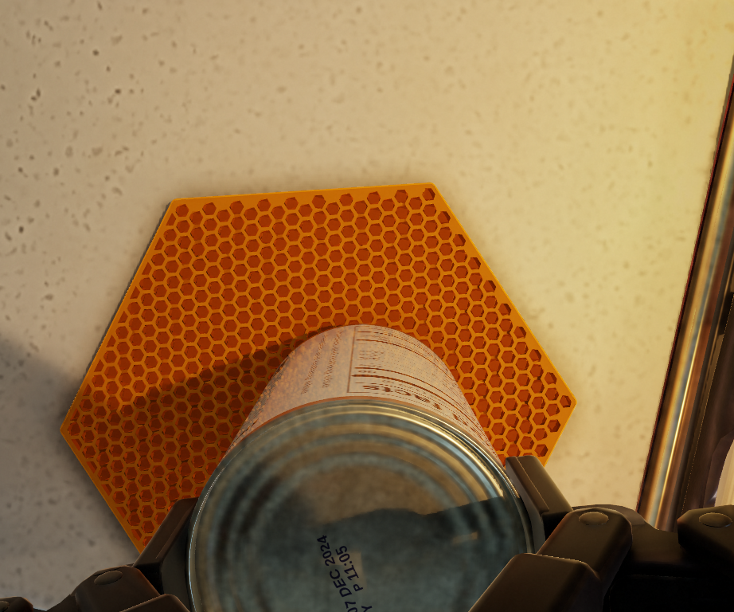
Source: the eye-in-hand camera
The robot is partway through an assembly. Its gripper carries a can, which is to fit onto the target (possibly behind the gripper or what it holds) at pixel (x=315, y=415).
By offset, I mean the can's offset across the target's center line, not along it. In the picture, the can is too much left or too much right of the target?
Too much right
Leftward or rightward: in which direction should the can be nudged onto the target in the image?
Leftward
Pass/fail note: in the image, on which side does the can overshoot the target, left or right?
Right
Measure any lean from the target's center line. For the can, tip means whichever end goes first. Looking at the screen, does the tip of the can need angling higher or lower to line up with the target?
Lower
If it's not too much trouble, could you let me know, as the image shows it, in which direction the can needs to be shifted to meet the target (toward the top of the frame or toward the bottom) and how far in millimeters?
Toward the top of the frame, 2.0 mm
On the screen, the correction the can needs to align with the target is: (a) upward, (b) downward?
(a) upward
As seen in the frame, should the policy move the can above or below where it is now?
Above
